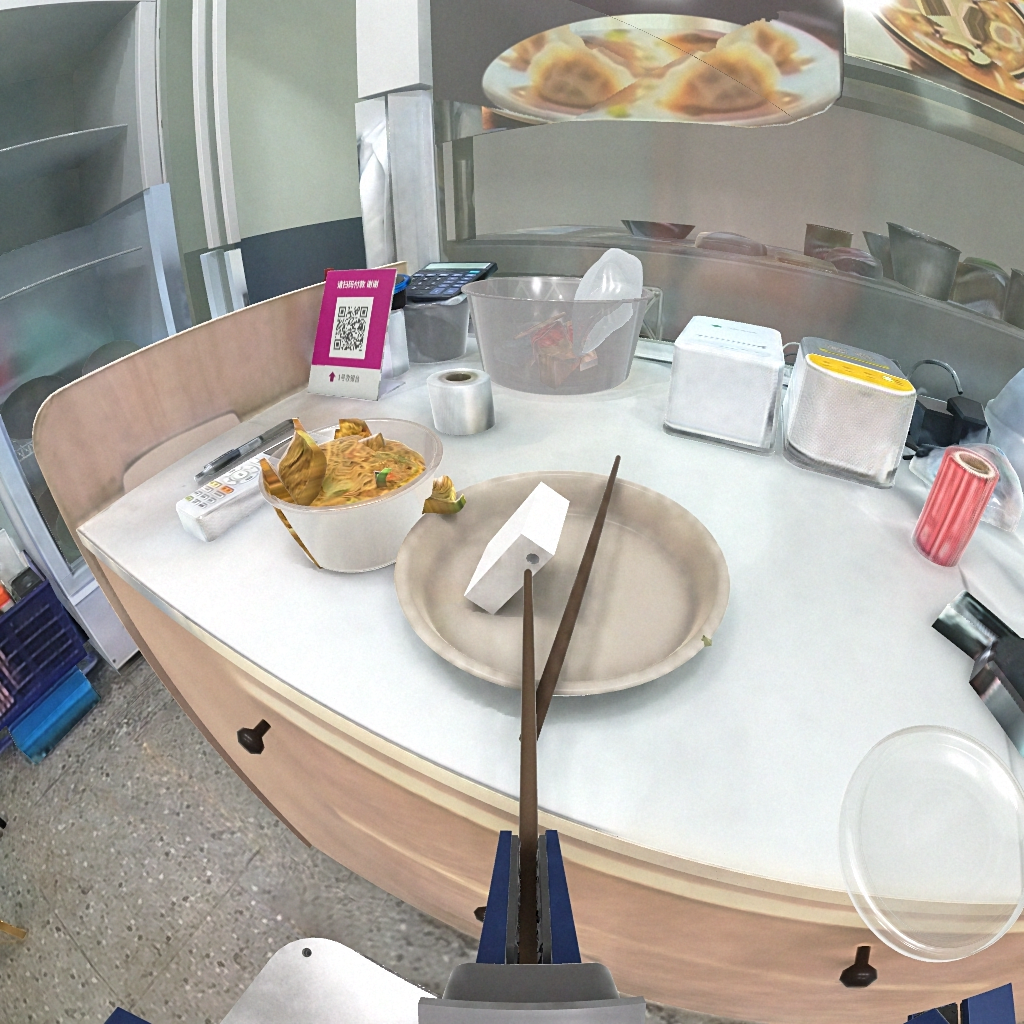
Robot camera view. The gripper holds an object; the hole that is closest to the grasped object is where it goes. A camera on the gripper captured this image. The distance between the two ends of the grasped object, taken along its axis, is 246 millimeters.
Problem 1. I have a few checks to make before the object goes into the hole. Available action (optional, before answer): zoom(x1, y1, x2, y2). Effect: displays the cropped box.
zoom(460, 530, 560, 630)
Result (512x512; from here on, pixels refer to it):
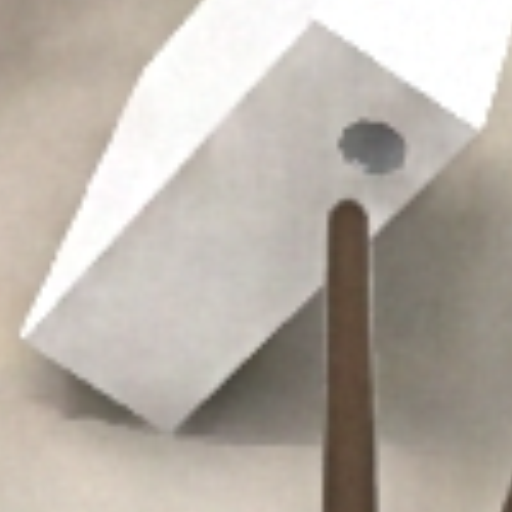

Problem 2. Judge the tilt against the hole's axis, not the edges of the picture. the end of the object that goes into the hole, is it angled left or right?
left

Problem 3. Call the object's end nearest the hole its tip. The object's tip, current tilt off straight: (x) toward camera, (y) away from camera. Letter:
x

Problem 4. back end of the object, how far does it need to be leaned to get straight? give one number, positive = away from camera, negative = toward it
-4°

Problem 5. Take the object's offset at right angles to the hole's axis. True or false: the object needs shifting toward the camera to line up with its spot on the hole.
False

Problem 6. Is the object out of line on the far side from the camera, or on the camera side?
On the camera side, 3.1 mm.

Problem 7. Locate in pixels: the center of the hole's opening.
[372, 147]

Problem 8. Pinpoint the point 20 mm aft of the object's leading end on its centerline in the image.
[349, 372]

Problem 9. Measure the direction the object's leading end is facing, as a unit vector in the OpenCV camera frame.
[0.02, -0.67, 0.74]

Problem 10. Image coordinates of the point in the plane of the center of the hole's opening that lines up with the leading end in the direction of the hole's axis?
[376, 124]

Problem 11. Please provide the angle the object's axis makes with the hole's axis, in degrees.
15
